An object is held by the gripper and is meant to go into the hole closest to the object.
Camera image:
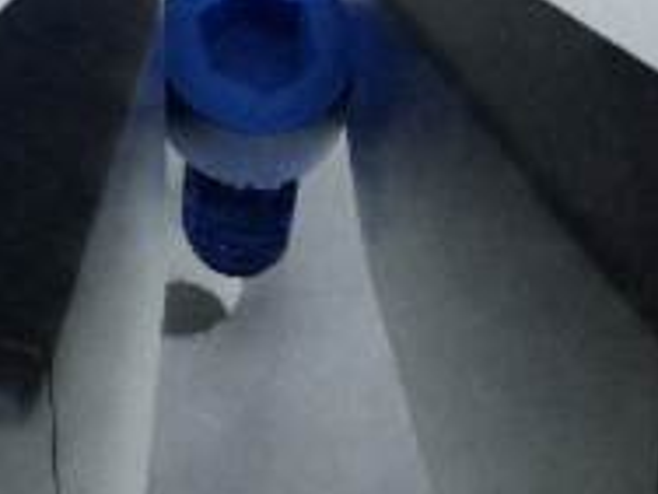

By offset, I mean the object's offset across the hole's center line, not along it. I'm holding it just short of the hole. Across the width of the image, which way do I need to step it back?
To the left.
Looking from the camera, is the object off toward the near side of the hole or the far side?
Far side
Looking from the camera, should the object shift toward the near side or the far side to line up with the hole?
Near side
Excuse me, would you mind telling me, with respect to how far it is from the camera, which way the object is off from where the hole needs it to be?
Too far from the camera
